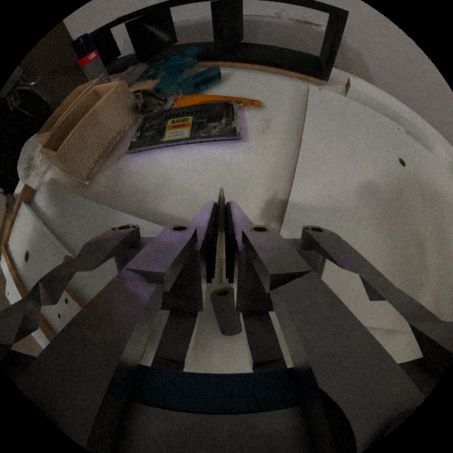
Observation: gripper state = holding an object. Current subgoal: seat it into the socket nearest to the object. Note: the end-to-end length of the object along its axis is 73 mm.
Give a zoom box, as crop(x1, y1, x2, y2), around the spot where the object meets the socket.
crop(170, 250, 270, 350)
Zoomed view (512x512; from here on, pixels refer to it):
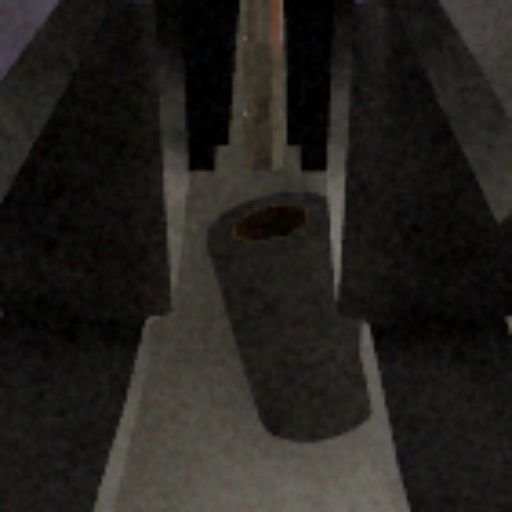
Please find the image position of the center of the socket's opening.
(271, 222)
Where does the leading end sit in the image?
(263, 163)
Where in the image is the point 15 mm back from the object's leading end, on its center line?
(263, 73)
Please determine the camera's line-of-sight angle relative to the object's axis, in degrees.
66.0
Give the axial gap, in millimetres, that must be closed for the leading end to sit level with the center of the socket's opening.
11 mm
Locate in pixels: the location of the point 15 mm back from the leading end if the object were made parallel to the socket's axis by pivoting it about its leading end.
(241, 75)
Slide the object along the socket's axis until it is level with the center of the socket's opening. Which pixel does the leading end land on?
(278, 223)
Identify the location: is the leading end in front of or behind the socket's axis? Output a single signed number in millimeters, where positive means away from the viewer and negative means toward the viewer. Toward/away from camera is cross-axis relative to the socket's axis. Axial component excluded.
-1
